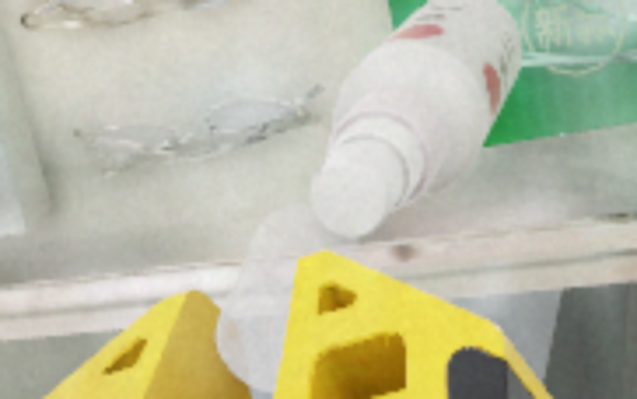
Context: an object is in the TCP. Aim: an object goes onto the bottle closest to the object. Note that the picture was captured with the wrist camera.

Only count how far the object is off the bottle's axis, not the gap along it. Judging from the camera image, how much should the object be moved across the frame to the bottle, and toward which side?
4.1 mm toward the right
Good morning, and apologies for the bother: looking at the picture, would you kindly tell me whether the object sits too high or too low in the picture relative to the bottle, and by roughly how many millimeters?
Too low, by 5.9 mm
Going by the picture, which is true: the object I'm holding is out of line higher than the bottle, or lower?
lower
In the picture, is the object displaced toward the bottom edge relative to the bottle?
Yes
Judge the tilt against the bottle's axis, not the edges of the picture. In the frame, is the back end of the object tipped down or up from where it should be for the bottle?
down
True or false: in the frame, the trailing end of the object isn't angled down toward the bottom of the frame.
False
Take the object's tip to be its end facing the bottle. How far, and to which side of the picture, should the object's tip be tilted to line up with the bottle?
6° to the right
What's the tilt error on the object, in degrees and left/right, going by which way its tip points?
6° left
